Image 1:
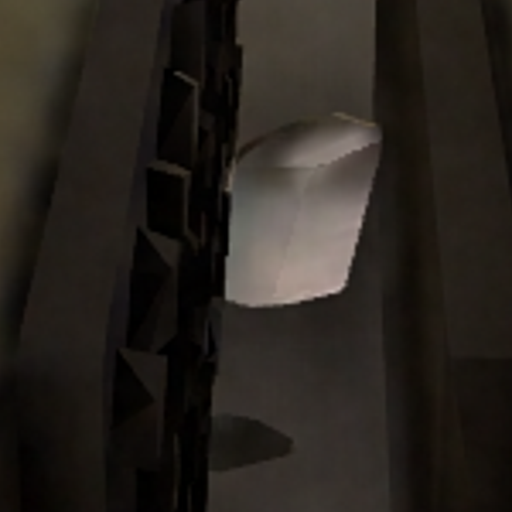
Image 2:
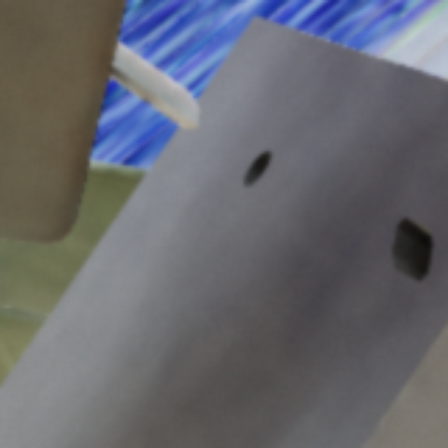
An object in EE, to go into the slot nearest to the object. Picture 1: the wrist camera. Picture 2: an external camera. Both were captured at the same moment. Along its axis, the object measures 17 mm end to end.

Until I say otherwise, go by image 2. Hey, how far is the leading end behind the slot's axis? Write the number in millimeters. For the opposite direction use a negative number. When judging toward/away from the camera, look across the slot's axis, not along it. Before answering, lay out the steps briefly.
Image 2: leading end at (193, 115), slot at (412, 248)
Image 1: leading end at (272, 294), slot at (221, 443)
Let g be the gap along the axis, d the offset away from image 2's camera, and s the offset downward in image 2
s ≈ 1.1 mm
In image 2 it looks 15.5 mm out along the axis: 0.92 g + 0.39 d = 15.5
In image 1 it looks 0.7 mm across the axis (right is positive): 0.9 d - 0.44 s = 0.7
Solving: g = 16.3 mm, d = 1.3 mm
=> +1.3
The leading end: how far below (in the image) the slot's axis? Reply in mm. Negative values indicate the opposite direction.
+1.1
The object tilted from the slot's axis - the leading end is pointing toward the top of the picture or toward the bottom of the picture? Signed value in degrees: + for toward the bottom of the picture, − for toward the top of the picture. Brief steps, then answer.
Leading end at (193, 115)
10 mm back along its center line: (62, 22)
If it were straight, that would be at (62, 22)
The difference has a component of 0.5 px toward the bottom of the picture
At about 16.8 px/mm, that's 0.5 / 16.8 = 0.0 mm
Its tail end leans asin(0.0 / 10) = 0° that way
=> 0
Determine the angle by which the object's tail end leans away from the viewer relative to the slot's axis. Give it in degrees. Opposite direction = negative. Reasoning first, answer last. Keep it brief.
Leading end at (193, 115)
10 mm back along its center line: (62, 22)
If it were straight, that would be at (62, 22)
The difference has a component of 0.2 px away from the viewer
At about 4.07 px/mm, that's 0.2 / 4.07 = 0.0 mm
Its tail end leans asin(0.0 / 10) = 0° that way
=> 0
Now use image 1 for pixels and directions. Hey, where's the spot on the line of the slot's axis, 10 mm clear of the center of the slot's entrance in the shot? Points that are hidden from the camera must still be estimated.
(239, 370)
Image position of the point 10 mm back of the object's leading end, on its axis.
(297, 200)
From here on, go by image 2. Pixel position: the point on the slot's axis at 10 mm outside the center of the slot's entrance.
(289, 161)
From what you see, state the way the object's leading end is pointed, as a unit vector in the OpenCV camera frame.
[0.78, 0.53, 0.32]
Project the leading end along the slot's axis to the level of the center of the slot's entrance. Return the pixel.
(395, 258)
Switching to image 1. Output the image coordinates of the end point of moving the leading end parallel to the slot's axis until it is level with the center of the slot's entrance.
(239, 420)
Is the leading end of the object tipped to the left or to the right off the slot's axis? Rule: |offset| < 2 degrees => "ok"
ok
